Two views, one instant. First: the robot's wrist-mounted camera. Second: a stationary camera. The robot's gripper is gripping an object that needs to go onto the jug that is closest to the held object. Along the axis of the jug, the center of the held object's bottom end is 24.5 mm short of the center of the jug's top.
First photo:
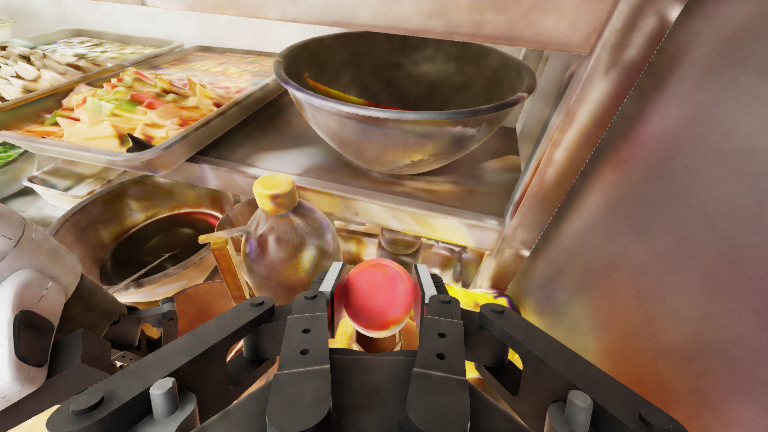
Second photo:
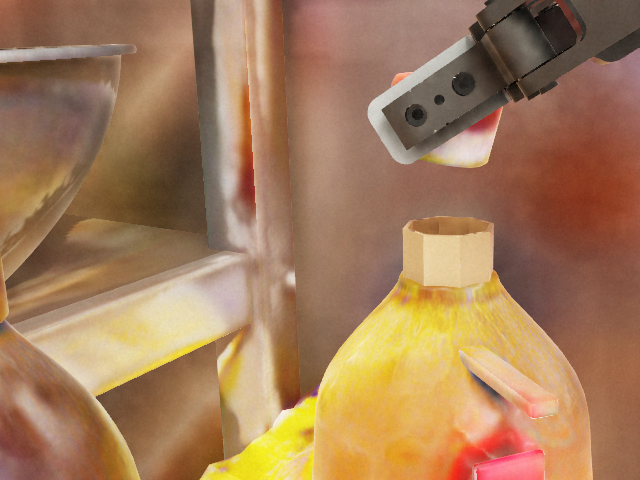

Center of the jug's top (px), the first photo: (377, 331)
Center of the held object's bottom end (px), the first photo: (378, 302)
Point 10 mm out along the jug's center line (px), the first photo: (377, 324)
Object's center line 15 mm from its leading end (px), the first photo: (378, 294)
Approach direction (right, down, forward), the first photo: [-0.04, 0.72, 0.70]
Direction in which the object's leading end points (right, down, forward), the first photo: [-0.02, 0.51, 0.86]
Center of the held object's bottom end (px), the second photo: (432, 151)
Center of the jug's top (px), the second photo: (448, 225)
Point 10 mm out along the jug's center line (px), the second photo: (448, 195)
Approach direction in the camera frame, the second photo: [0.04, 0.97, 0.25]
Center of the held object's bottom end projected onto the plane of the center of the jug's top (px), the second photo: (432, 224)
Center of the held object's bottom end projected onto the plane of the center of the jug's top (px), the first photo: (377, 323)
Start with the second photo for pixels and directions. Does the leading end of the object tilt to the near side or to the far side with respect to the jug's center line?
Far side
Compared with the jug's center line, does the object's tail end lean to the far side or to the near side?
Near side
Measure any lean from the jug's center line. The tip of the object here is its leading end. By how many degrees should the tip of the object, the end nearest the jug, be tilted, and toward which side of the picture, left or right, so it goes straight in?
14° to the right
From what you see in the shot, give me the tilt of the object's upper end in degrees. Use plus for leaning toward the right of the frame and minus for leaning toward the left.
14°
